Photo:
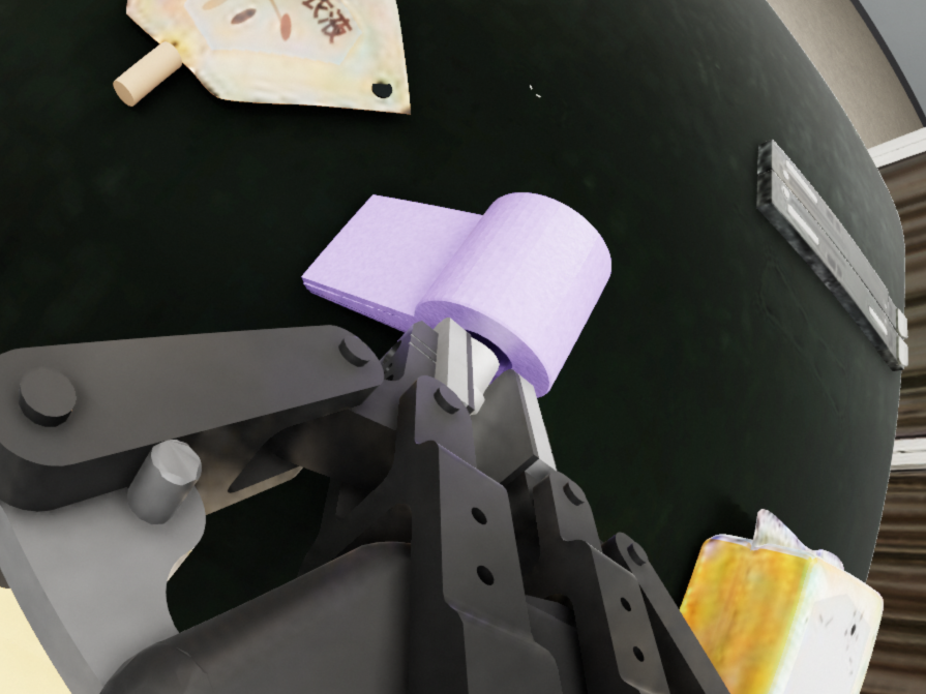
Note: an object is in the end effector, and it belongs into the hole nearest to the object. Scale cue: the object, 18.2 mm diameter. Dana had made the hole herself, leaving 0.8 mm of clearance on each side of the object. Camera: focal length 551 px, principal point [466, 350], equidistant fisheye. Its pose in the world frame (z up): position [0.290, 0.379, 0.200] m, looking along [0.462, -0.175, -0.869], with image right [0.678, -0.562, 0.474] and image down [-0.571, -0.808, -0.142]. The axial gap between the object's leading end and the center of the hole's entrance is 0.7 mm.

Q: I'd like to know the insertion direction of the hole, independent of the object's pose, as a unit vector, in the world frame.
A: [0.96, 0.27, 0.00]
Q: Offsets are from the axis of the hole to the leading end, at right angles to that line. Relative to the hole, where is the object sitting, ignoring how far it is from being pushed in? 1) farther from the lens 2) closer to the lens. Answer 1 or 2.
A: 2
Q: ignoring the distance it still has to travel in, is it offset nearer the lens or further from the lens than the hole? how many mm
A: nearer the lens, 1 mm
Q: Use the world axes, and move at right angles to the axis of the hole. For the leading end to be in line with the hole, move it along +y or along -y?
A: -y
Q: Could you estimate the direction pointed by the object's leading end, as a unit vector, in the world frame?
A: [0.96, 0.29, 0.02]
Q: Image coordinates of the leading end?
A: [475, 351]
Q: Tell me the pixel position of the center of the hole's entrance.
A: [479, 353]
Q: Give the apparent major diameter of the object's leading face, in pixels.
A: 58 px
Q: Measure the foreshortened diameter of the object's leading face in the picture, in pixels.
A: 22 px
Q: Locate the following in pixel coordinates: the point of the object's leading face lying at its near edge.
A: [481, 341]
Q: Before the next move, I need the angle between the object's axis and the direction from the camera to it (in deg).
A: 68 degrees
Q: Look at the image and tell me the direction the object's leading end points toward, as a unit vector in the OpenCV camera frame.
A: [0.50, -0.78, 0.37]
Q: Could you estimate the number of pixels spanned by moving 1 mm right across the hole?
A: 3.8
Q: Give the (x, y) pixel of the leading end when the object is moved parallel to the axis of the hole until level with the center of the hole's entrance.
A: [476, 349]
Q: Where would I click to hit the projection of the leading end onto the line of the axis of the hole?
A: [478, 355]
